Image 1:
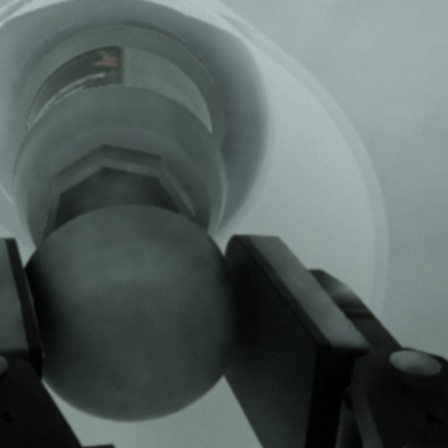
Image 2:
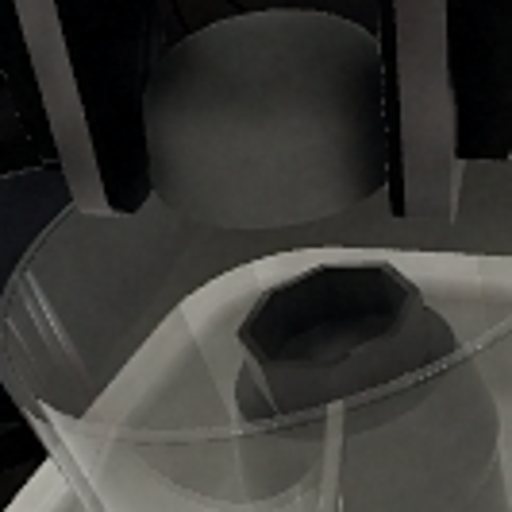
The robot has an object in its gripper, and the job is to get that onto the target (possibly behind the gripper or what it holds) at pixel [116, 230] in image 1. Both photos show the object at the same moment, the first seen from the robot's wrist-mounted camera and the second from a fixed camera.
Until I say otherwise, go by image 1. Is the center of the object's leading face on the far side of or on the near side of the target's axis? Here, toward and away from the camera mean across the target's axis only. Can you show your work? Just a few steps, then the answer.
Image 1: leading end at (123, 301), target at (116, 230)
Image 2: leading end at (277, 146), target at (326, 311)
Let g be the gap along the axis, d the offset away from image 1's camera, and s the offset to the right in image 1
s ≈ 0.9 mm
In image 1 it looks 10.2 mm out along the axis: 0.34 g + 0.94 d - 0.01 s = 10.2
In image 2 it looks 20.4 mm out along the axis: 0.85 g - 0.51 d - 0.17 s = 20.4
Solving: g = 25.2 mm, d = 1.7 mm
Answer: far side
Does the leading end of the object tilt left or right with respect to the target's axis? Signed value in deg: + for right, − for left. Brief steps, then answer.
Leading end at (123, 301)
10 mm back along its center line: (135, 338)
If it were straight, that would be at (123, 330)
The difference has a component of 12.8 px right
At about 7.47 px/mm, that's 12.8 / 7.47 = 1.7 mm
Its back end leans asin(1.7 / 10) = 10° that way, so its leading end points left
Answer: -10
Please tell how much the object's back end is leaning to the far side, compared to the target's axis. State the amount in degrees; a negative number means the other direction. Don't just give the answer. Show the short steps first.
Leading end at (123, 301)
10 mm back along its center line: (135, 338)
If it were straight, that would be at (123, 330)
The difference has a component of 9.0 px to the far side
At about 6.68 px/mm, that's 9.0 / 6.68 = 1.3 mm
Its back end leans asin(1.3 / 10) = 7° that way, so its leading end points to the near side
Answer: 7
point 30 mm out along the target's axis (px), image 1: (116, 302)
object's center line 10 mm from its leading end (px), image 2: (265, 74)
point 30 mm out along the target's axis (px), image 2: (261, 107)
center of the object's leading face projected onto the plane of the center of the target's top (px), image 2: (331, 318)
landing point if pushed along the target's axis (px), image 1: (122, 240)
